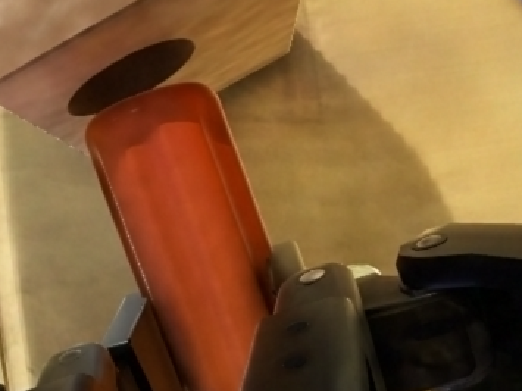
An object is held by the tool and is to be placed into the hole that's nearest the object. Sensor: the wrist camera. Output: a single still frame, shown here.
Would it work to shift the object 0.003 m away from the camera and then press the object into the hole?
No. Tilt the object's tail end 9° right and 6° towards the camera, pivoting on its leading end. Then make that move, and slide it straight in.
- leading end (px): [144, 100]
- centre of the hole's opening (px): [131, 79]
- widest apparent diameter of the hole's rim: 143 px
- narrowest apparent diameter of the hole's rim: 42 px
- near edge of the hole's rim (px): [120, 58]
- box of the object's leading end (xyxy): [84, 77, 202, 122]
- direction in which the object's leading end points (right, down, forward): [-0.33, -0.94, 0.08]
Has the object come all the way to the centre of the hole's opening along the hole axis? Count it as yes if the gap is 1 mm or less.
no
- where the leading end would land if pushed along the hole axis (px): [130, 75]
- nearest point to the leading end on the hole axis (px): [145, 104]
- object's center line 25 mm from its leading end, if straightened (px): [199, 201]
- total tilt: 10°
